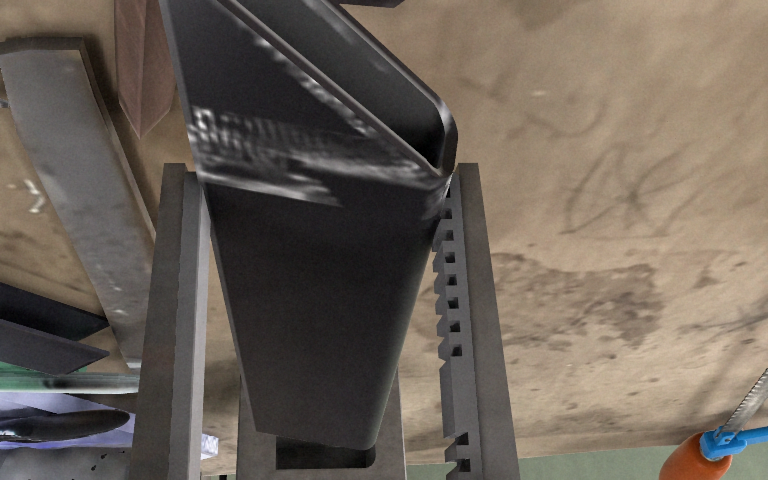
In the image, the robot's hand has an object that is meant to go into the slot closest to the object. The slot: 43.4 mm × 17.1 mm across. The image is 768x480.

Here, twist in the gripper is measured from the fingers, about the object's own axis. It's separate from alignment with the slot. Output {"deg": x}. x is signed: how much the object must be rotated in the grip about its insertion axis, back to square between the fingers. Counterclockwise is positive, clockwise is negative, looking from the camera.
{"deg": 12}

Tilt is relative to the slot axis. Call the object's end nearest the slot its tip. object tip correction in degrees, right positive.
-4

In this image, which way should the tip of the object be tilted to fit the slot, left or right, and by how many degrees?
Left, 4 degrees

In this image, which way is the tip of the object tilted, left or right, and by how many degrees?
Right, 4 degrees

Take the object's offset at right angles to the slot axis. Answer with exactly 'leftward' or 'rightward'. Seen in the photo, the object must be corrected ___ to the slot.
rightward

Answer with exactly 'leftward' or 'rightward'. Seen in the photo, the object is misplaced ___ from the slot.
leftward

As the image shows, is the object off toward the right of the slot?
No

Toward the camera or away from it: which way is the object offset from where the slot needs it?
Toward

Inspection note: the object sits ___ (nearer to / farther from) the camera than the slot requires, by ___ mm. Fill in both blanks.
Nearer to, 11.7 mm

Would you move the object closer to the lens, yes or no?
No

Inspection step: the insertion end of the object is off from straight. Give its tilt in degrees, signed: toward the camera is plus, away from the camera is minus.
-2°

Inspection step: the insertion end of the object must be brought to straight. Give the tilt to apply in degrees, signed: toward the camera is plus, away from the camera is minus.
2°

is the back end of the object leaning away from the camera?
no

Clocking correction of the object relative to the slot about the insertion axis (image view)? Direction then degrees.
CCW 12 deg
